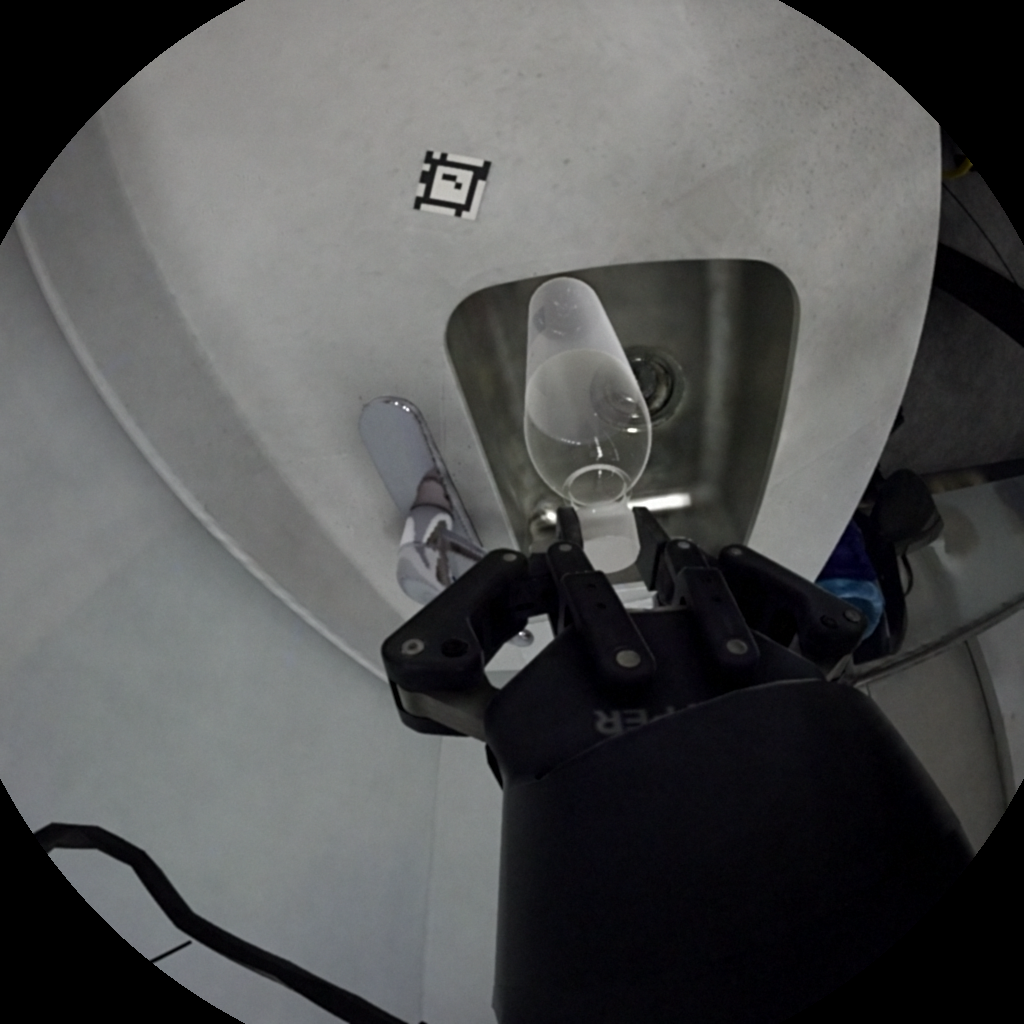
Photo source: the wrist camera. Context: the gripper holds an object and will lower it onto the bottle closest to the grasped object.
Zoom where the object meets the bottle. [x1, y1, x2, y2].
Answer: [520, 430, 670, 580]
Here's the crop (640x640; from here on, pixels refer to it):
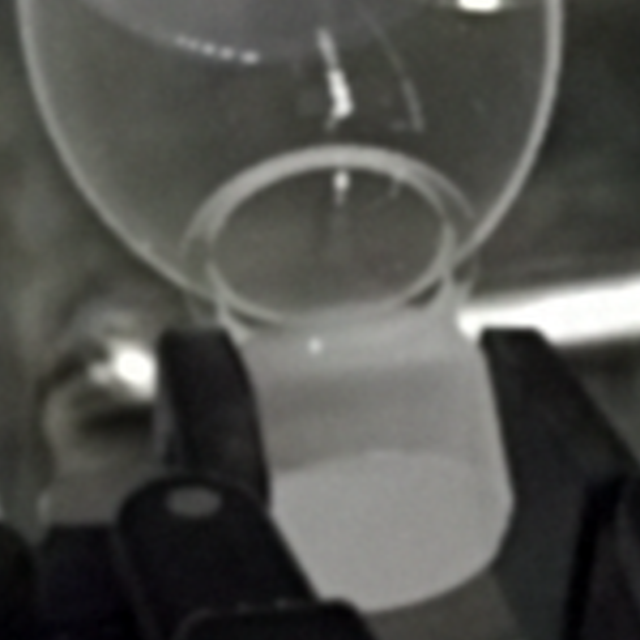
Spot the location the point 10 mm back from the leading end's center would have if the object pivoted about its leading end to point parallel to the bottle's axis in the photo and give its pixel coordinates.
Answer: (357, 471)
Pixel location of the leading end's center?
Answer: (347, 394)
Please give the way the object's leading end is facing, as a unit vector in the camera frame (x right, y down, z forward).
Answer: [0.02, -0.79, 0.62]
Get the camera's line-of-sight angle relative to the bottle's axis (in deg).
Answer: 46
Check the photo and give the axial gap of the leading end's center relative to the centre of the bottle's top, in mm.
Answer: 17.7
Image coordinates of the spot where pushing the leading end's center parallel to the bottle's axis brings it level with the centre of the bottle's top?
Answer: (330, 273)
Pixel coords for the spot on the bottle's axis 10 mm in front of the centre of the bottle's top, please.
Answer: (341, 339)
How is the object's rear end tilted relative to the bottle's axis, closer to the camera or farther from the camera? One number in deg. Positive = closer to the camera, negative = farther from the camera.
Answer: -5
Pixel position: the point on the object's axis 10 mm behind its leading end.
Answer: (358, 475)
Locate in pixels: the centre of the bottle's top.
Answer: (332, 273)
